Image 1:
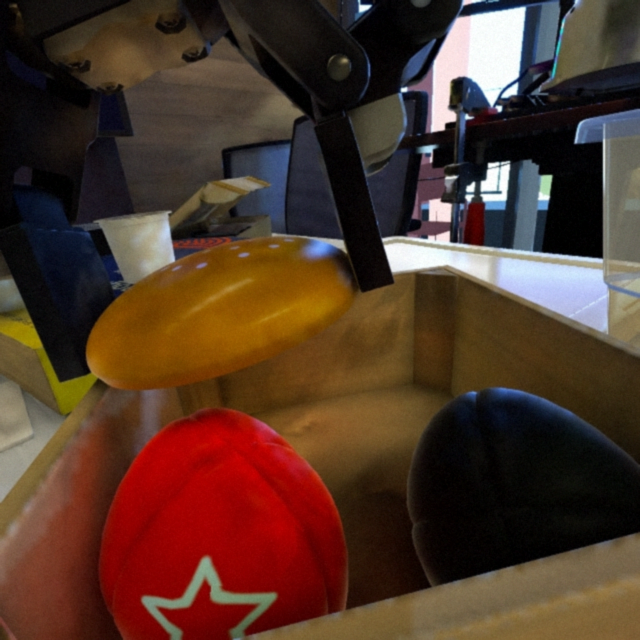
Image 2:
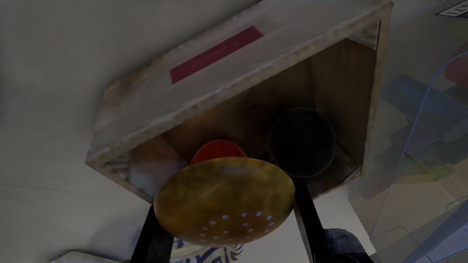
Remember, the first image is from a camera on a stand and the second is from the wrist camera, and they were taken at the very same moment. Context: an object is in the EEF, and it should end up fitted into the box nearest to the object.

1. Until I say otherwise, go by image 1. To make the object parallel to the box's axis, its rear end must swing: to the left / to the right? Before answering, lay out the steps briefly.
Leading end at (237, 319)
20 mm back along its center line: (211, 249)
If it were straight, that would be at (224, 247)
The difference has a component of 13.4 px to the left
At about 3.95 px/mm, that's 13.4 / 3.95 = 3.4 mm
Its rear end leans asin(3.4 / 20) = 10° that way, so its leading end points to the right
So: right
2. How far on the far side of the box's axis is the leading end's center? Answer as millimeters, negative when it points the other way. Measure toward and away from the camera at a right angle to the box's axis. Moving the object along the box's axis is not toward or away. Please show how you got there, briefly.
Image 1: leading end at (237, 319), box at (346, 348)
Image 2: leading end at (226, 197), box at (271, 170)
Let g be the gap along the axis, d the offset away from image 1's camera, and s the offset to the right in image 1
s ≈ -28.9 mm
In image 1 it looks 9.6 mm out along the axis: 0.89 g + 0.45 d + 0.08 s = 9.6
In image 2 it looks 2.0 mm out along the axis: 0.85 g - 0.53 d + 0.04 s = 2.0
Solving: g = 9.1 mm, d = 8.6 mm
So: 8.6
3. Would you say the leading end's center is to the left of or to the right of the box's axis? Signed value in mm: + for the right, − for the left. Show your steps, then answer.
Leading end at (237, 319), box at (346, 348)
Gap along the axis ≈ 9.0 mm
Pushed straight in, it lands at (242, 348)
Its miss has a component of 103.3 px to the left
Scale that way ≈ 3.57 px/mm
Offset = 103.3 / 3.57 = 28.9 mm
So: -28.9
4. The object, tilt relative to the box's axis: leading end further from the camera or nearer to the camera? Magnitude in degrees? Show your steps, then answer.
If it were straight, the object would be seen about 70° from end-on
It's seen about 73° from end-on
Its rear end leans 73 - 70 = 3° further from the camera, so its leading end points nearer to the camera
So: nearer, 3°
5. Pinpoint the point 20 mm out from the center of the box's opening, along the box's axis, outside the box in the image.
(342, 277)
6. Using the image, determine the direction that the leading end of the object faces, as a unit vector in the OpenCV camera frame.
[0.25, 0.90, 0.35]
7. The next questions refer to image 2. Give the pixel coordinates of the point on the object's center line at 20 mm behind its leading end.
(230, 236)
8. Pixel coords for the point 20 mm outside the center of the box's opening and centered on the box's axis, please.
(287, 200)
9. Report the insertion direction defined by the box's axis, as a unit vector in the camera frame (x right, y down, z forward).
[-0.28, -0.64, 0.71]
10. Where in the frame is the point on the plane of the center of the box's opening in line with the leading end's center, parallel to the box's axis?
(222, 184)
